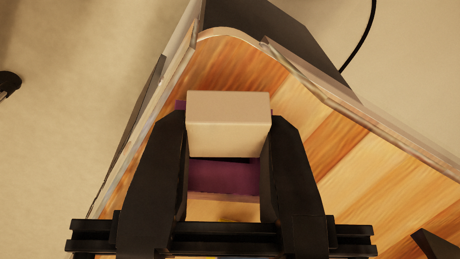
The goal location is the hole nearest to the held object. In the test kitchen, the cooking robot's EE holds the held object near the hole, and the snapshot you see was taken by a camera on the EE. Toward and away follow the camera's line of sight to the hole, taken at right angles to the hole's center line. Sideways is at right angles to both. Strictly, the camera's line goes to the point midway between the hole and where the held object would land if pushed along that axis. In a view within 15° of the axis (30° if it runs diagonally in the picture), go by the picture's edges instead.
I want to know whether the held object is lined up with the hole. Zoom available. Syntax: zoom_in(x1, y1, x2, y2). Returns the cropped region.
zoom_in(150, 60, 290, 200)
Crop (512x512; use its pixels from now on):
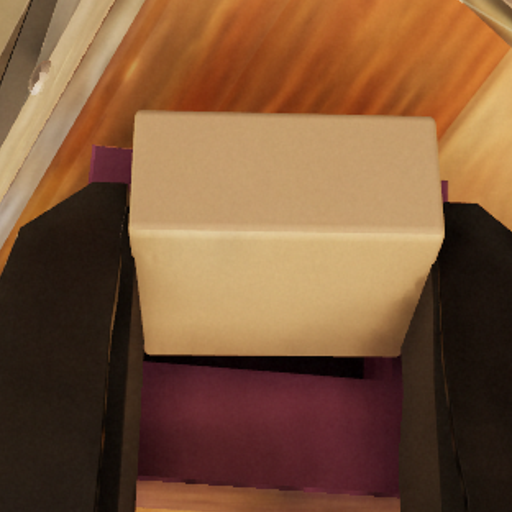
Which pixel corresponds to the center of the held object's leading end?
(272, 303)
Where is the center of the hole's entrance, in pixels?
(269, 311)
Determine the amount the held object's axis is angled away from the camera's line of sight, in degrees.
24 deg
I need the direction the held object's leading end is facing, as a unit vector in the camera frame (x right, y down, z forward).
[-0.06, 0.45, 0.89]
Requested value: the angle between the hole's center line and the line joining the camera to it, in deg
19 deg
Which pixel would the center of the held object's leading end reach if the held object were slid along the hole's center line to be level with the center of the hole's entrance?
(270, 310)
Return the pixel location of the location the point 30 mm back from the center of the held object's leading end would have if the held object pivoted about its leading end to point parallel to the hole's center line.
(311, 208)
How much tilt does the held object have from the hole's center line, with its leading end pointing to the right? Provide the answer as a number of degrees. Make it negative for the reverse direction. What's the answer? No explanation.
6
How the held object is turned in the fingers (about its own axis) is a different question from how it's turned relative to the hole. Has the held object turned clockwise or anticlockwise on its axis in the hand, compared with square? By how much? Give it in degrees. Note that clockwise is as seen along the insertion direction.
Anticlockwise, 1 deg
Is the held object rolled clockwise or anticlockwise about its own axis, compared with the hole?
Anticlockwise
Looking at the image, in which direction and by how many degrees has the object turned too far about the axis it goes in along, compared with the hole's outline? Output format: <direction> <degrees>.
counterclockwise 3
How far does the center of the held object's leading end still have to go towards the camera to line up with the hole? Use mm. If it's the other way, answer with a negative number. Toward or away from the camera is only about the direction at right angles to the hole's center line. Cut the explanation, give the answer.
0.2
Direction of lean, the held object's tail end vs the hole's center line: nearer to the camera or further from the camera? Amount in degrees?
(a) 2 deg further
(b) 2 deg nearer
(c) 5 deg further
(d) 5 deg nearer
c
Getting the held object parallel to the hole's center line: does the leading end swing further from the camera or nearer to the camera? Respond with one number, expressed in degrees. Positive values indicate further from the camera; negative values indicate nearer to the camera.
5
